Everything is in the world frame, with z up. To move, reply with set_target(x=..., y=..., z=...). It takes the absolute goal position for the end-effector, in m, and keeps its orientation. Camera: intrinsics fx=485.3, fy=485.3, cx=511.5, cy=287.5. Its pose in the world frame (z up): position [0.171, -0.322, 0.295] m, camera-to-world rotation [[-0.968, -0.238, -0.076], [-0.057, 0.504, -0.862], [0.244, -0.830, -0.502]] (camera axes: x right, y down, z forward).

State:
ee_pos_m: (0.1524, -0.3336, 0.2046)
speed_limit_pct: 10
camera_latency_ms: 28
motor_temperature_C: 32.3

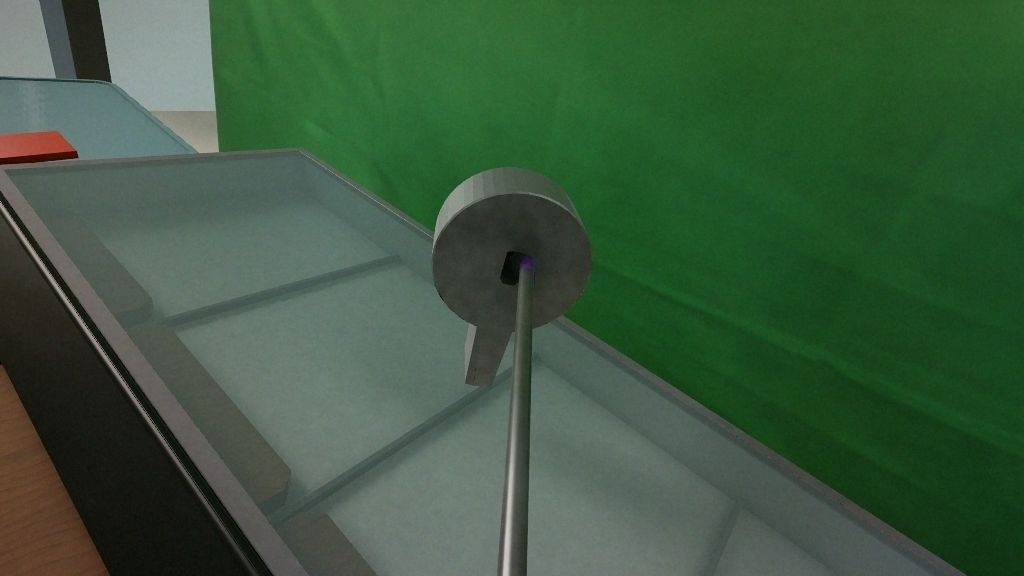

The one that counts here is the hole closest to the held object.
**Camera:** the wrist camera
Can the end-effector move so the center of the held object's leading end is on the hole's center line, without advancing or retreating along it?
set_target(x=0.1575, y=-0.3329, z=0.2022)

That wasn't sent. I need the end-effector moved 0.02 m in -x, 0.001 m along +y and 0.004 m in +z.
set_target(x=0.1324, y=-0.3326, z=0.2086)
